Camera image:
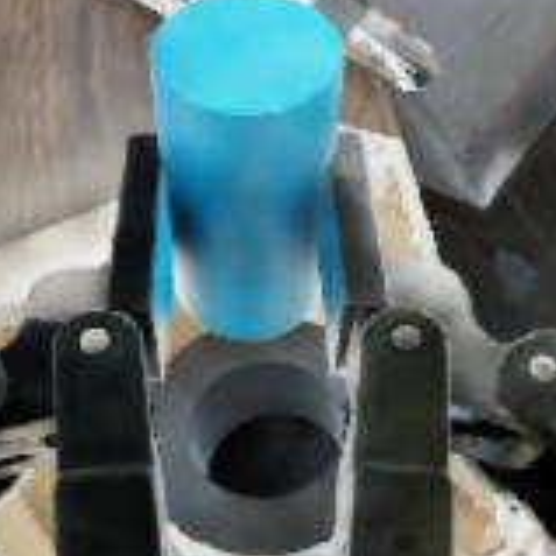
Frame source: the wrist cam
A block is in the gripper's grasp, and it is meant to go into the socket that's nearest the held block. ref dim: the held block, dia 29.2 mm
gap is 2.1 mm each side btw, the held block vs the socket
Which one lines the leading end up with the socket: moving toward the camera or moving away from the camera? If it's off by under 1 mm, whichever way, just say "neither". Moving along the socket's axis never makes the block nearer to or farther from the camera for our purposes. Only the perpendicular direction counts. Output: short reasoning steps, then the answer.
Leading end at [248, 280], socket at [264, 427]
Gap along the axis ≈ 29.5 mm
Pushed straight in, it lands at [264, 356]
Its miss has a component of 69.5 px away from the camera
Scale that way ≈ 3.88 px/mm
Offset = 69.5 / 3.88 = 17.9 mm
So: Toward

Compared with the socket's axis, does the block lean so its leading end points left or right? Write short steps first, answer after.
Leading end at [248, 280]
50 mm back along its center line: [247, 93]
If it were straight, that would be at [210, 92]
The difference has a component of 35.2 px right
At about 6.35 px/mm, that's 35.2 / 6.35 = 5.5 mm
Its tail end leans asin(5.5 / 50) = 6° that way, so its leading end points left
So: Left

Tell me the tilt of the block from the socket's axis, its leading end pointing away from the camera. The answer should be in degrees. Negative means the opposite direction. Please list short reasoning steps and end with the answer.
Leading end at [248, 280]
50 mm back along its center line: [247, 93]
If it were straight, that would be at [210, 92]
The difference has a component of 7.1 px toward the camera
At about 4.11 px/mm, that's 7.1 / 4.11 = 1.7 mm
Its tail end leans asin(1.7 / 50) = 2° that way, so its leading end points away from the camera
So: 2

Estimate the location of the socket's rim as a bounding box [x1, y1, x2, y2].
[188, 361, 342, 498]

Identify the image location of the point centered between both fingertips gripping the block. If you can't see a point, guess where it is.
[246, 167]

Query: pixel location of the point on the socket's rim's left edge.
[188, 442]

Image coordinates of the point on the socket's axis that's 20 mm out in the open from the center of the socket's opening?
[254, 382]

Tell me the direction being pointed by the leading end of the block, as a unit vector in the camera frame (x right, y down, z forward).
[0.00, 0.72, 0.69]

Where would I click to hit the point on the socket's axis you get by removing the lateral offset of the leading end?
[248, 358]
